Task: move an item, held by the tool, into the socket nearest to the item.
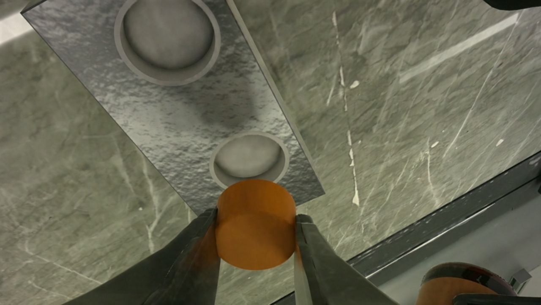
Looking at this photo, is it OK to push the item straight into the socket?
No. Tilt the item's tail end 8° right and 5° away from the camera, pivoting on its leading end. Shift the item 1.1 mm right and 7.8 mm away from the camera. Then push it straight in.
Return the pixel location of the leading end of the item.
x=255, y=210
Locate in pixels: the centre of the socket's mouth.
x=249, y=164
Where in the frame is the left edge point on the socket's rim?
x=214, y=170
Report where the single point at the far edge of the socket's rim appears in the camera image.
x=254, y=189
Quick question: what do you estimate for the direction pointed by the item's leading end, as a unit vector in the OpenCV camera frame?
[-0.01, -0.56, 0.83]
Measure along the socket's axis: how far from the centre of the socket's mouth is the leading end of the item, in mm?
35.1 mm
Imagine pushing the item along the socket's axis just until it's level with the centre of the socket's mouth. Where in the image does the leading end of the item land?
x=244, y=150
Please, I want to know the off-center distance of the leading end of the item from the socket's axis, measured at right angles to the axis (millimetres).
7.9
